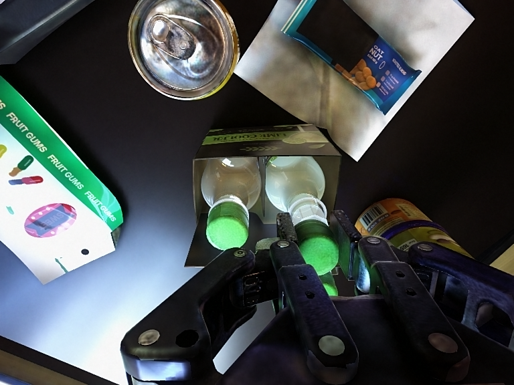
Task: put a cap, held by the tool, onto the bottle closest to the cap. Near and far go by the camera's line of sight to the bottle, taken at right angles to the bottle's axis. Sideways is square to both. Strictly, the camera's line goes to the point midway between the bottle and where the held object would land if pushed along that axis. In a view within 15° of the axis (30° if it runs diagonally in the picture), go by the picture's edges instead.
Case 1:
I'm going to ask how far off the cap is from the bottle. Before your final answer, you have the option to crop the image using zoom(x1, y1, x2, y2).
zoom(260, 190, 360, 290)
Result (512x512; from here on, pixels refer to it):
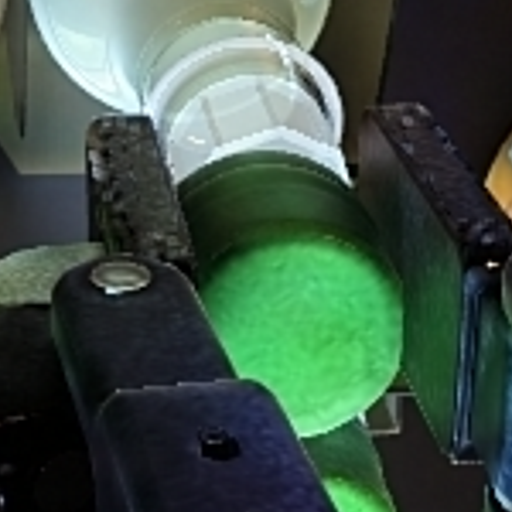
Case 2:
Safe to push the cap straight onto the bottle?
No. Tilt the cap's back end 7 deg to the far side, pivoting on its leading end. Move the cap 3.4 mm right and 2.6 mm to the far side. Then slide it straight on.
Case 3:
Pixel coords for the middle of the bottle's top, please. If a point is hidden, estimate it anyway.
(269, 202)
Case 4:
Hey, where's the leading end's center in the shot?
(257, 256)
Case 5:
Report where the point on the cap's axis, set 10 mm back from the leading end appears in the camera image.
(274, 300)
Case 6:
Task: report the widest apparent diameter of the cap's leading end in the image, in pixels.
234
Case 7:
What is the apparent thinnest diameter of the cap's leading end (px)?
207
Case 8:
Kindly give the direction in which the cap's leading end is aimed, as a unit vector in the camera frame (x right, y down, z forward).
[-0.01, -0.31, 0.95]
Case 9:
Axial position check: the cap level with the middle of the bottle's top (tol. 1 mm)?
No
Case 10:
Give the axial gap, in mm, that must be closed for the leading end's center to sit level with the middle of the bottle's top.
13.0 mm
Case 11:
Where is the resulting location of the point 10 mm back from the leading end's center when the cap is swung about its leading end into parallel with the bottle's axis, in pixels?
(276, 310)
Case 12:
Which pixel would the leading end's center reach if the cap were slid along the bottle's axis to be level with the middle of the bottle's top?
(235, 194)
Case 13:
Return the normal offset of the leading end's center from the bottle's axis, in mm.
4.3
